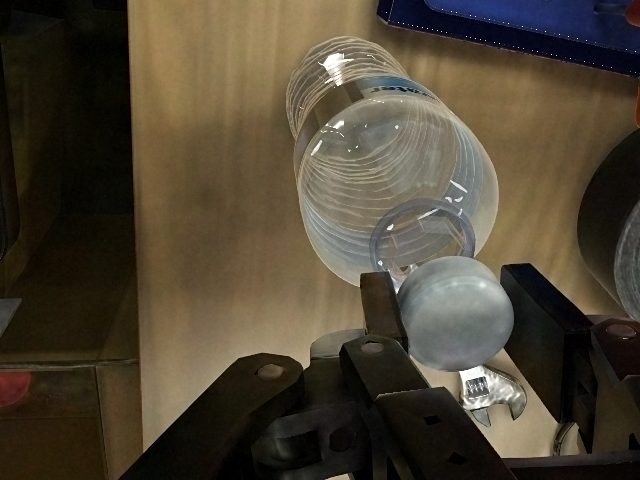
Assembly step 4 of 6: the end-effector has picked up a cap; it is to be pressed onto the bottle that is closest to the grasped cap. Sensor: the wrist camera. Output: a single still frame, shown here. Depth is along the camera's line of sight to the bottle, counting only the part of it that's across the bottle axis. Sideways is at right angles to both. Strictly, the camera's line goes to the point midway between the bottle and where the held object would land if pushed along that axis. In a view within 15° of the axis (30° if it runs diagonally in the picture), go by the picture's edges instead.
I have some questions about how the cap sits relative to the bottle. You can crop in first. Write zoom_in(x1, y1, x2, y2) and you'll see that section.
zoom_in(320, 180, 530, 390)
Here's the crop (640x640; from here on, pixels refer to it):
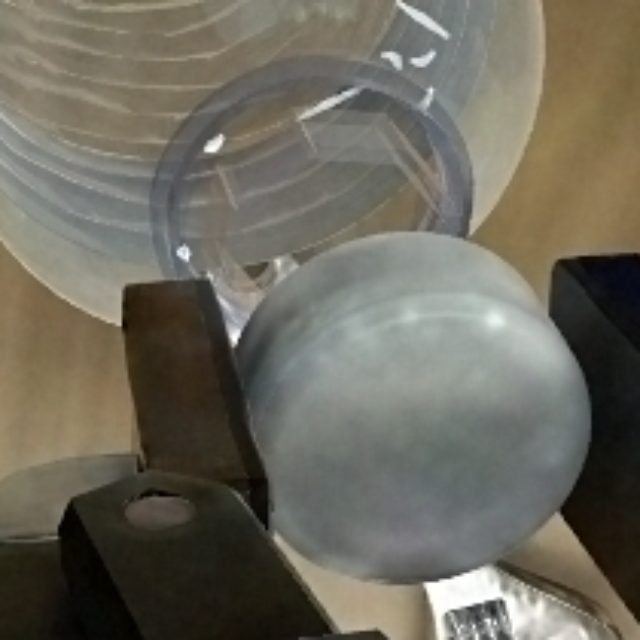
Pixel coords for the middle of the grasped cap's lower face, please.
(389, 376)
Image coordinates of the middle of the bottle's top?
(337, 254)
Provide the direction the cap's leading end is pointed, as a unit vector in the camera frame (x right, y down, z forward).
[-0.05, -0.48, 0.88]
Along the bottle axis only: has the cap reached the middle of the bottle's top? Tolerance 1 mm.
No
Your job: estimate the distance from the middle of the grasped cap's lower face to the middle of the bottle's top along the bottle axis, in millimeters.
16
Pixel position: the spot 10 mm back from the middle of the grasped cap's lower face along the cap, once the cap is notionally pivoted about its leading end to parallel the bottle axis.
(421, 445)
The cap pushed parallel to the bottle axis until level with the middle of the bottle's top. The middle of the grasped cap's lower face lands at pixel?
(345, 280)
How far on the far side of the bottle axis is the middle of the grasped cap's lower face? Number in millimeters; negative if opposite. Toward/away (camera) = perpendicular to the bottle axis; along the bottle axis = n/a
3
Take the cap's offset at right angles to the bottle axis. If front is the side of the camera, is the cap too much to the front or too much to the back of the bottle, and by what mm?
Too much to the back, 3 mm.
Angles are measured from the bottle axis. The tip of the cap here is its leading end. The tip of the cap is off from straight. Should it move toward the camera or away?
away
